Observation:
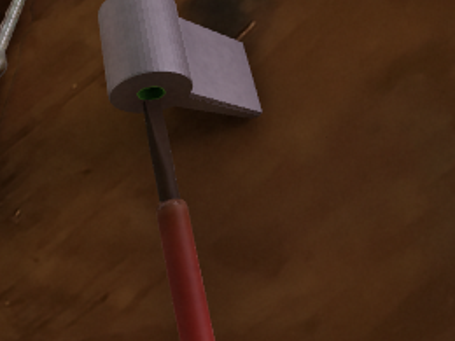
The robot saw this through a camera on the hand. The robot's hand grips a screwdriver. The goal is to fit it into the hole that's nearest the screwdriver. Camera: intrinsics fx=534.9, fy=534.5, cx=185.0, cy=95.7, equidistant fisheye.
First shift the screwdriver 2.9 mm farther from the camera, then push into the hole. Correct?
No. That move goes the wrong way. Shift the screwdriver 2.9 mm closer to the camera. Then guide it straight in.
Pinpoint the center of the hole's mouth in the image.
x=151, y=93
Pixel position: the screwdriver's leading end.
x=151, y=101
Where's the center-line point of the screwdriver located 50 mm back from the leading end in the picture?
x=183, y=271
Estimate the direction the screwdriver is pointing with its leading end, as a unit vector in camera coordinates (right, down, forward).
[-0.19, -0.87, 0.45]
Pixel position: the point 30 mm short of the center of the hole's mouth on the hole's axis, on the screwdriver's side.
x=169, y=192
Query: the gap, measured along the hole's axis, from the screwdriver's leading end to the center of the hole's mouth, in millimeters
1.2 mm
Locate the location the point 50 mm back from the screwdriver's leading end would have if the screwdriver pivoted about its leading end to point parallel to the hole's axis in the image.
x=182, y=271
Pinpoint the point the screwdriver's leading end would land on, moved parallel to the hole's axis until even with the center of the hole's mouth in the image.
x=150, y=98
